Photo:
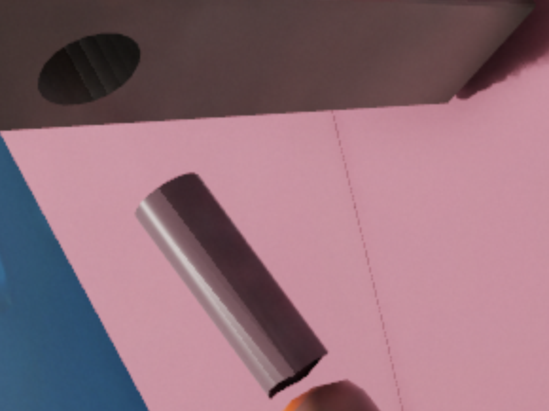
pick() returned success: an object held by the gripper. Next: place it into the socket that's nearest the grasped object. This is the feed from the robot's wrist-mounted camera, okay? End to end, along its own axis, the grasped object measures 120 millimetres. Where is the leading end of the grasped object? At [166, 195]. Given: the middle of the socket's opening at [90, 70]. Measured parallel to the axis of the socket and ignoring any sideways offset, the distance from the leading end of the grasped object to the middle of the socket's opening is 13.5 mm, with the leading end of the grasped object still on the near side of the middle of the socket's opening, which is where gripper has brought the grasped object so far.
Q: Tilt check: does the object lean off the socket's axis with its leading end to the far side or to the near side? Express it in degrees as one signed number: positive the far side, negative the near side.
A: -5
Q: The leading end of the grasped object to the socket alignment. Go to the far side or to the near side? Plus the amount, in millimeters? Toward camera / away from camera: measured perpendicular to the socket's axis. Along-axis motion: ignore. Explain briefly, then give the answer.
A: Leading end at [166, 195], socket at [90, 70]
Gap along the axis ≈ 13.5 mm
Pushed straight in, it lands at [113, 99]
Its miss has a component of 35.9 px to the far side
Scale that way ≈ 4.87 px/mm
Offset = 35.9 / 4.87 = 7.4 mm
=> Near side, 7.4 mm
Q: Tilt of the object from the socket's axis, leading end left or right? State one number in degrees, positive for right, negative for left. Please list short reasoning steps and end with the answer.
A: Leading end at [166, 195]
20 mm back along its center line: [271, 331]
If it were straight, that would be at [247, 341]
The difference has a component of 25.9 px right
At about 8.7 px/mm, that's 25.9 / 8.7 = 3.0 mm
Its back end leans asin(3.0 / 20) = 9° that way, so its leading end points left
=> -9
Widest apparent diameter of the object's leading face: 75 px
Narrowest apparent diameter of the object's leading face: 27 px
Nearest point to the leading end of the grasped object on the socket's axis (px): [146, 172]
